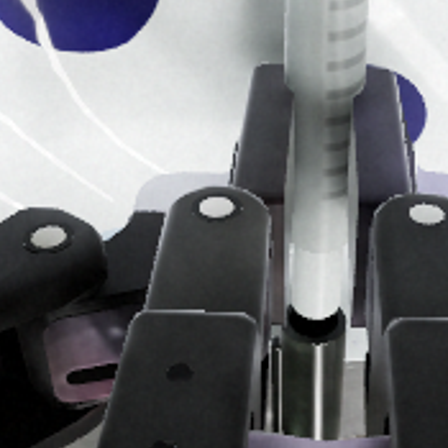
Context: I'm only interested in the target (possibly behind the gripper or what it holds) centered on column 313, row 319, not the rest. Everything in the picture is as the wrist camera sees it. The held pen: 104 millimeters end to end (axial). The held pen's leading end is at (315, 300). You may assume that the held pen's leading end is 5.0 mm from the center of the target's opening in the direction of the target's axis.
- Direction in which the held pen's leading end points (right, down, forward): [0.02, 0.73, 0.68]
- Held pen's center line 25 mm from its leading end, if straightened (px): (320, 188)
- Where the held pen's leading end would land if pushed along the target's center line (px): (315, 320)

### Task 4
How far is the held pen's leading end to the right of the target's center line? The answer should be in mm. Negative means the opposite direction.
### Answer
0.3

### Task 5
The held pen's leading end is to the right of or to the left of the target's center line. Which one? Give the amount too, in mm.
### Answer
Right, 0.3 mm

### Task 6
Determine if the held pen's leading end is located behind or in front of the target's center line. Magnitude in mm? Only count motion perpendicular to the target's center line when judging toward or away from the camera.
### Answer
In front, 0.1 mm

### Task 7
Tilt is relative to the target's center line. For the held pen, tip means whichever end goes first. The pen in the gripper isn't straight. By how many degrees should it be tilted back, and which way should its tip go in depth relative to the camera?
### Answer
5°, tip toward the camera

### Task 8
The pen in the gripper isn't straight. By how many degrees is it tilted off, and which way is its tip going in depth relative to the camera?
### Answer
5°, tip away from the camera

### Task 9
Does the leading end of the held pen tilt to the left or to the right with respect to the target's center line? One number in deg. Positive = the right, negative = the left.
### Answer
0
